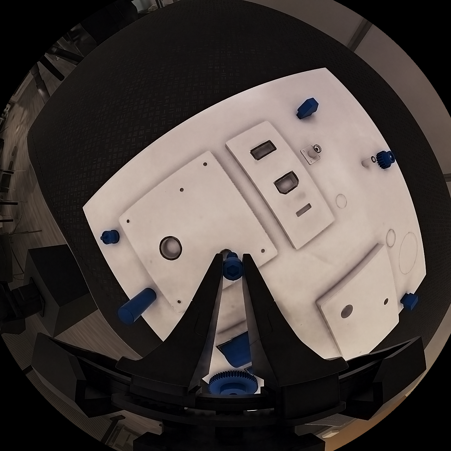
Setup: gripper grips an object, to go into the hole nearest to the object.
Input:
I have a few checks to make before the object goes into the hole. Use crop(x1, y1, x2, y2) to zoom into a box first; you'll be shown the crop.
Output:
crop(190, 210, 290, 310)
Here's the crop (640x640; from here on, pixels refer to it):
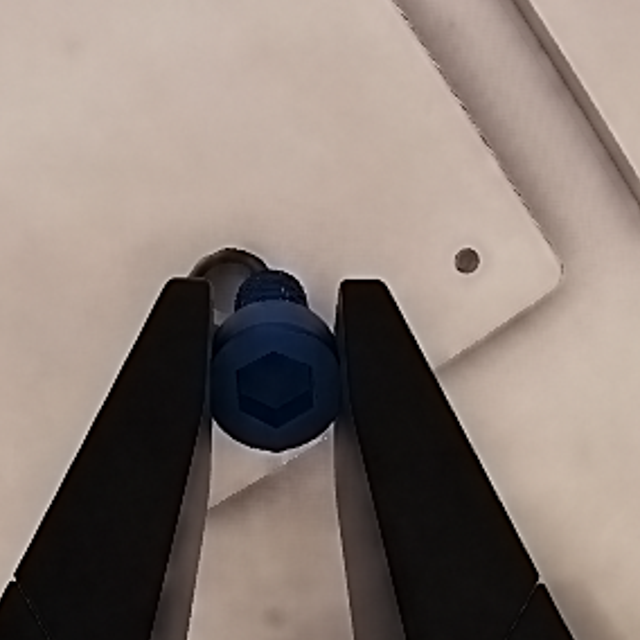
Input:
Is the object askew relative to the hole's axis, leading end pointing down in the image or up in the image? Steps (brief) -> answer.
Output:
Leading end at (270, 302)
20 mm back along its center line: (273, 361)
If it were straight, that would be at (273, 342)
The difference has a component of 18.5 px down in the image
At about 9.89 px/mm, that's 18.5 / 9.89 = 1.9 mm
Its tail end leans asin(1.9 / 20) = 5° that way, so its leading end points up in the image
Answer: up
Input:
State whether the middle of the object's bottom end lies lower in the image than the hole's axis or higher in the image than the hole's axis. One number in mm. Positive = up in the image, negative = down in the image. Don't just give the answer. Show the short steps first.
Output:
Leading end at (270, 302), hole at (230, 296)
Gap along the axis ≈ 18.7 mm
Pushed straight in, it lands at (269, 274)
Its miss has a component of 21.5 px up in the image
Scale that way ≈ 7.42 px/mm
Offset = 21.5 / 7.42 = 2.9 mm
Answer: +2.9
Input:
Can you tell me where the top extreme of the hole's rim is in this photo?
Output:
(230, 262)
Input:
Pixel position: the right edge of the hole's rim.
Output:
(265, 296)
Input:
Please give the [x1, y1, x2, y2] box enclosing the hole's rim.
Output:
[197, 262, 264, 328]
